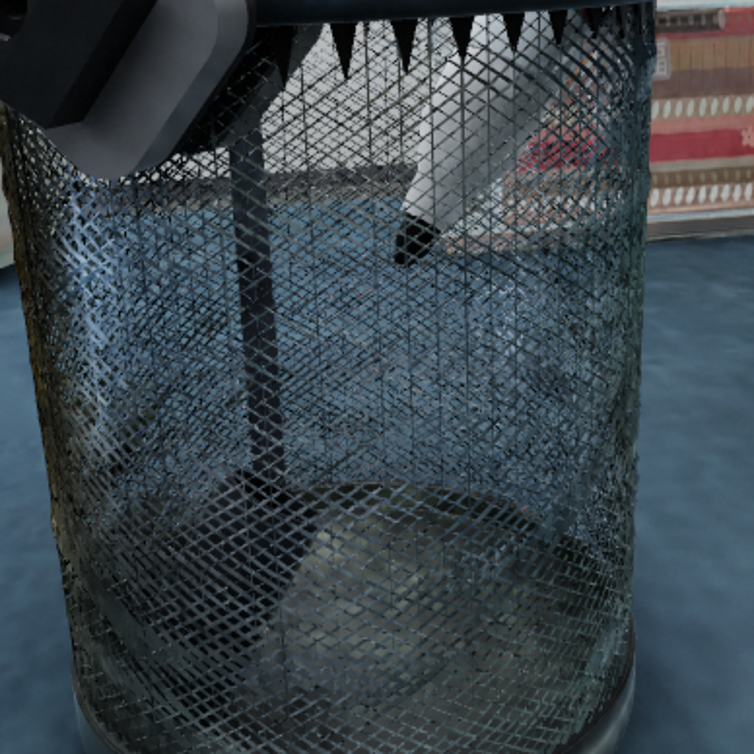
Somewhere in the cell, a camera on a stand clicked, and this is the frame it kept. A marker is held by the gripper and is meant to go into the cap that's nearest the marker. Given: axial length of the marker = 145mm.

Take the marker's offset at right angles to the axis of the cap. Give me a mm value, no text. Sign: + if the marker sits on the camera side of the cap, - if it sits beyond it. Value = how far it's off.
12.6

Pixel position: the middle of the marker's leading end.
(400, 266)

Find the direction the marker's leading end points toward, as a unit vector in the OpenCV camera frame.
[-0.48, 0.88, -0.02]

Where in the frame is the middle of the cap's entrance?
(275, 495)

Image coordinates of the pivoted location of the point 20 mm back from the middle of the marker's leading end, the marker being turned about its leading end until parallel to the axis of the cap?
(479, 118)

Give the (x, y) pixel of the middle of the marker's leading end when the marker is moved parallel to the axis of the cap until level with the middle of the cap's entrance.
(264, 518)

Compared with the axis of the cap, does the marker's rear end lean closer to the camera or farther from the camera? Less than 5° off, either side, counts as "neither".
neither

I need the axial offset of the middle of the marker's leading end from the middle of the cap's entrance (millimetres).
34.2
